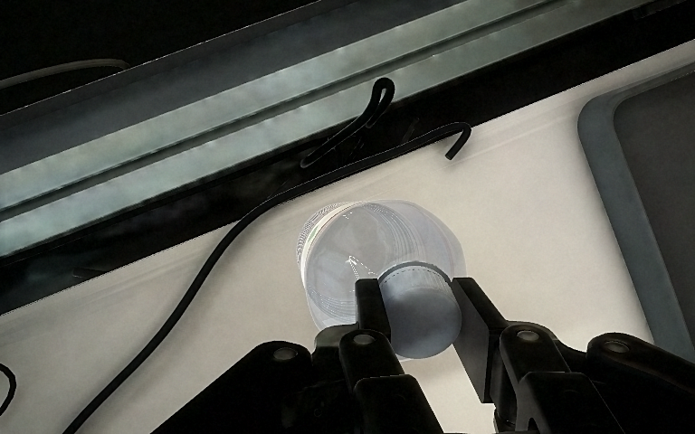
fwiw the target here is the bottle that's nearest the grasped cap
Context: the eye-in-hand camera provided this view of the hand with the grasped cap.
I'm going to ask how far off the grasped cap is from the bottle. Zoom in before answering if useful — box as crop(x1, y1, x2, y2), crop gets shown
crop(310, 220, 470, 380)
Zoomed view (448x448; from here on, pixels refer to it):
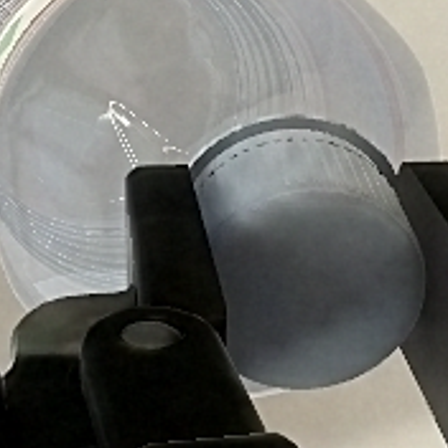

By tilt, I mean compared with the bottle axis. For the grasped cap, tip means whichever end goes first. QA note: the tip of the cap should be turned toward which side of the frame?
Left

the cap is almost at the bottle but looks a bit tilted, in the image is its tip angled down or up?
its tip is angled up.

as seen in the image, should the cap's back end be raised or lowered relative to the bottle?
it should be raised.
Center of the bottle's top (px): (272,210)
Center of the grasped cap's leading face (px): (284,217)
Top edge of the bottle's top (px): (272,112)
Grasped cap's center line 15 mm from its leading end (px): (307,287)
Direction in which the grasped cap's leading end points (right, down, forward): [-0.04, -0.36, 0.93]
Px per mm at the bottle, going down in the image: 8.3
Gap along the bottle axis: 5.7 mm
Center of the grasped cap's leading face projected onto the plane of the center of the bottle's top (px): (273,209)
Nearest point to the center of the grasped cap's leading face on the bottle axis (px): (284,219)
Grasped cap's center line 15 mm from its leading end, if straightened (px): (319,242)
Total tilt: 20.2 deg
